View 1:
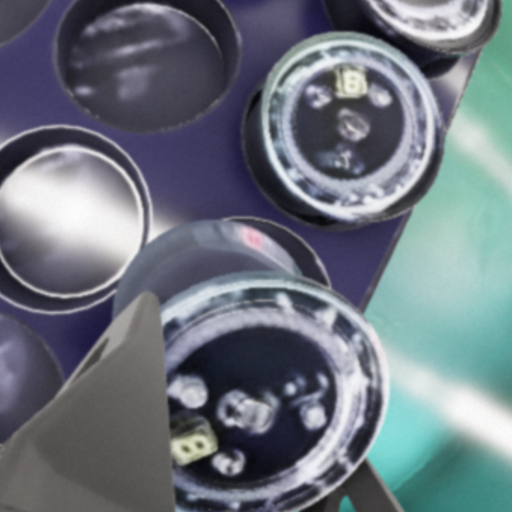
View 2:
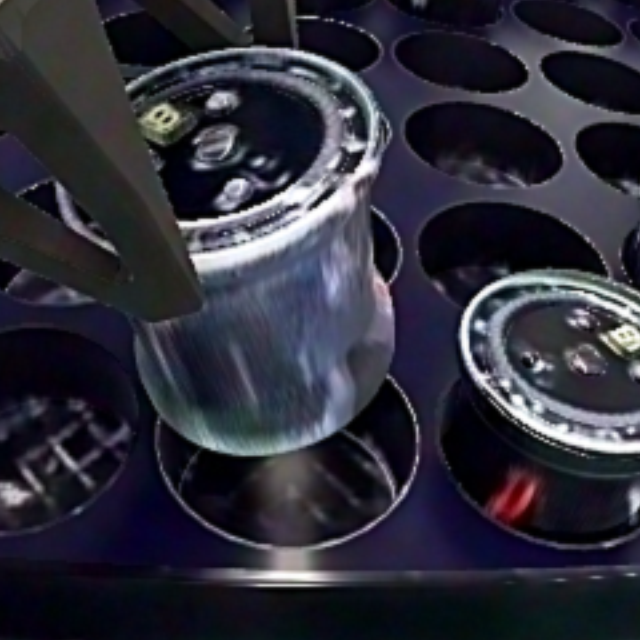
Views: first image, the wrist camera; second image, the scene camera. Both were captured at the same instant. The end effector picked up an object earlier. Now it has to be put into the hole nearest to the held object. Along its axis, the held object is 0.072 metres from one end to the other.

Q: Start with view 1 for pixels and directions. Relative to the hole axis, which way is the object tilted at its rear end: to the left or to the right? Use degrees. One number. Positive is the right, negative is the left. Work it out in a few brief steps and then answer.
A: Leading end at (209, 313)
50 mm back along its center line: (237, 377)
If it were straight, that would be at (234, 341)
The difference has a component of 4.4 px to the right
At about 3.57 px/mm, that's 4.4 / 3.57 = 1.2 mm
Its rear end leans asin(1.2 / 50) = 1° that way, so its leading end points to the left
=> 1
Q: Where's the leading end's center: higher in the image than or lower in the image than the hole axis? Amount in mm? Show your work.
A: Leading end at (209, 313), hole at (244, 310)
Gap along the axis ≈ 17.8 mm
Pushed straight in, it lands at (203, 307)
Its miss has a component of 4.0 px toward the top of the picture
Scale that way ≈ 2.46 px/mm
Offset = 4.0 / 2.46 = 1.6 mm
=> 1.6 mm higher
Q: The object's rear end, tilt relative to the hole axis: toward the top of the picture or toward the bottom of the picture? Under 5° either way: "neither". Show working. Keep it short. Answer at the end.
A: Leading end at (209, 313)
50 mm back along its center line: (237, 377)
If it were straight, that would be at (234, 341)
The difference has a component of 37.6 px toward the bottom of the picture
At about 3.52 px/mm, that's 37.6 / 3.52 = 10.7 mm
Its rear end leans asin(10.7 / 50) = 12° that way, so its leading end points toward the top of the picture
=> down
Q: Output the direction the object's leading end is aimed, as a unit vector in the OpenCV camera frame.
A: [-0.16, -0.44, 0.89]
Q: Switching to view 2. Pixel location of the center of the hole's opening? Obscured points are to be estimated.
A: (286, 432)
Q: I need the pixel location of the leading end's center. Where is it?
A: (267, 346)
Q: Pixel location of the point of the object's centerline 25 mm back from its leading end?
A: (251, 285)
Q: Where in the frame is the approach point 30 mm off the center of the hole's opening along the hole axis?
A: (288, 356)
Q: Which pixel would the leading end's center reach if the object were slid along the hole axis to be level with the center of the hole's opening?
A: (267, 389)
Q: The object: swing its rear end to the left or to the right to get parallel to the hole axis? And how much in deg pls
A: 11° right
